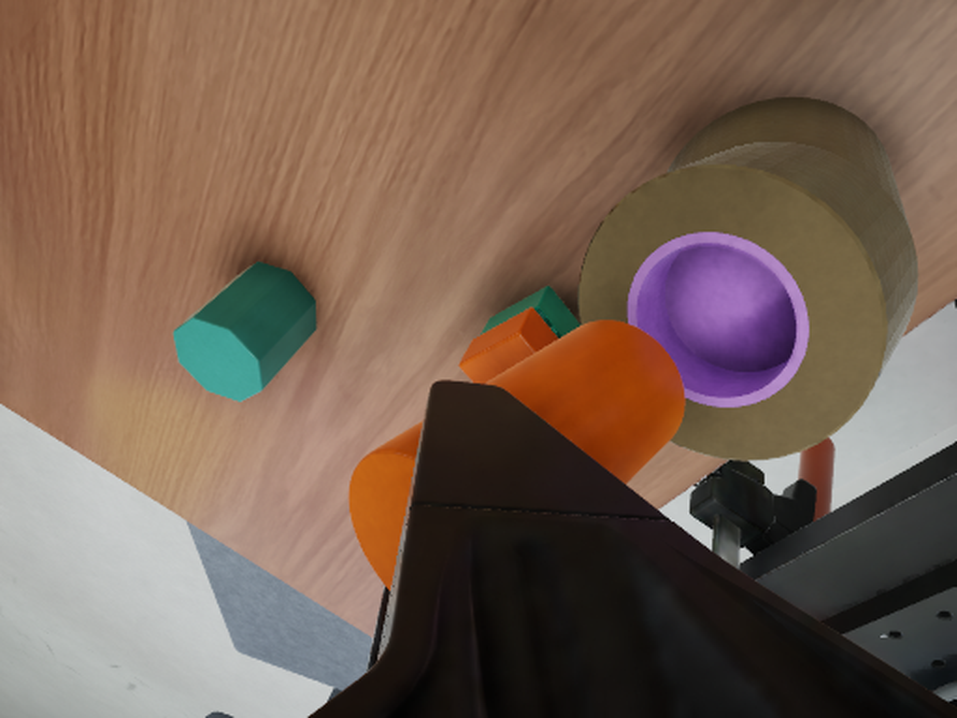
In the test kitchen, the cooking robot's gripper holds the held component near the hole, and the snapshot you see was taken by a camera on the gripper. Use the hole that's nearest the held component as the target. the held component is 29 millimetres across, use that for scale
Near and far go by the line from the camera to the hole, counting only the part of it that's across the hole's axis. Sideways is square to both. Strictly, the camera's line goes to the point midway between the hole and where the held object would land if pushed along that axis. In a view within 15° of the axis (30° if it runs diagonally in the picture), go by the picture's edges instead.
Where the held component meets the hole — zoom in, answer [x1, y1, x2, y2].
[507, 140, 957, 590]
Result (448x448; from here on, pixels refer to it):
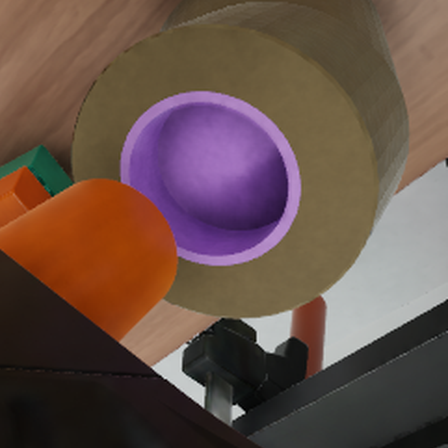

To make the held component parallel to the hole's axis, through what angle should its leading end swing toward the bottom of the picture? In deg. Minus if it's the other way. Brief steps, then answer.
Leading end at [110, 245]
20 mm back along its center line: [58, 285]
If it were straight, that would be at [59, 287]
The difference has a component of 1.1 px toward the top of the picture
At about 5.53 px/mm, that's 1.1 / 5.53 = 0.2 mm
Its rear end leans asin(0.2 / 20) = 1° that way, so its leading end points toward the bottom of the picture
Answer: -1

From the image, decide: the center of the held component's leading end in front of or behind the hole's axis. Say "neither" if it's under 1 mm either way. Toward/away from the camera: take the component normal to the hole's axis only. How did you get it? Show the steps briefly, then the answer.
Leading end at [110, 245], hole at [203, 181]
Gap along the axis ≈ 18.9 mm
Pushed straight in, it lands at [150, 213]
Its miss has a component of 60.1 px away from the viewer
Scale that way ≈ 4.11 px/mm
Offset = 60.1 / 4.11 = 14.6 mm
Answer: Behind

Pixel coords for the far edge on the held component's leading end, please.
[69, 279]

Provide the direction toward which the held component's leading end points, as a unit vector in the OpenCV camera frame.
[0.62, -0.34, 0.71]

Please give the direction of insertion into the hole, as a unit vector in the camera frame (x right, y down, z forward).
[0.61, -0.35, 0.71]

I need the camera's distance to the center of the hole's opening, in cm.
15.2 cm

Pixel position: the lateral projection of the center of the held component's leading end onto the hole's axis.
[165, 213]
